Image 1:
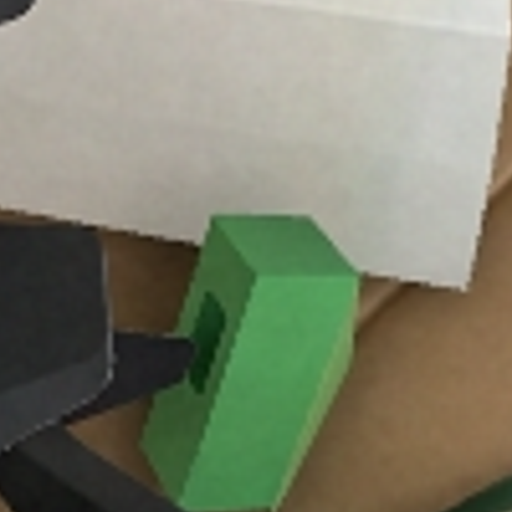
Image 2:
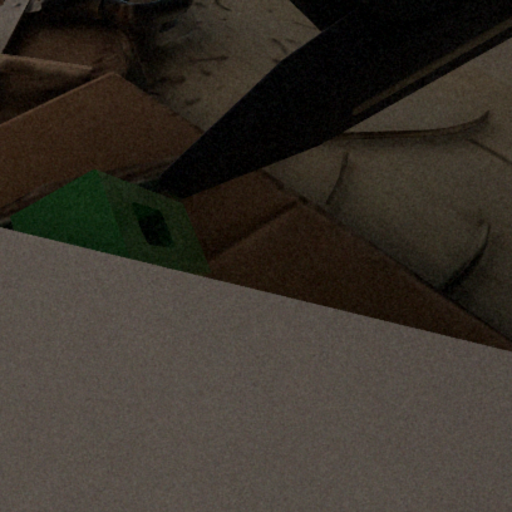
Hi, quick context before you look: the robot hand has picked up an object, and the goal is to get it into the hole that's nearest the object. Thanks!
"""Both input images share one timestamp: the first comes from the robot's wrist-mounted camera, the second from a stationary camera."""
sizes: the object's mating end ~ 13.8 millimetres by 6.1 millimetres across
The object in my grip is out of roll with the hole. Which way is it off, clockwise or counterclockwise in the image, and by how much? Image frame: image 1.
Clockwise, by 11°.
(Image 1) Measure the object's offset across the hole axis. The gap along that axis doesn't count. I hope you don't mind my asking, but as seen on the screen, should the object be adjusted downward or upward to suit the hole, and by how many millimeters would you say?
Upward, 2.6 mm
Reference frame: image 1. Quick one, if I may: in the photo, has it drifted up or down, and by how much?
Down, 2.6 mm
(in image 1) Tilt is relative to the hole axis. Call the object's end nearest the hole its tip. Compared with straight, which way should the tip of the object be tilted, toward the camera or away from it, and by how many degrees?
Toward the camera, 3°
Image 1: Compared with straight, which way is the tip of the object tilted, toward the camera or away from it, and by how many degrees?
Away from the camera, 3°
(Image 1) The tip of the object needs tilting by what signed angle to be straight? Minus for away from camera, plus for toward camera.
+3°
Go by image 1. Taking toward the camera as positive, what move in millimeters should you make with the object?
-4.3 mm
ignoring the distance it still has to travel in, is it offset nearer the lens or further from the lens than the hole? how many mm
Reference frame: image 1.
nearer the lens, 4.3 mm
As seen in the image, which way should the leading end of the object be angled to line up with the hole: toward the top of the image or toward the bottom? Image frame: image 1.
bottom
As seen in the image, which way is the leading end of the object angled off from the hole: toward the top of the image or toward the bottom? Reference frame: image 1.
top
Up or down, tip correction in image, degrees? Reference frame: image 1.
Down 7°
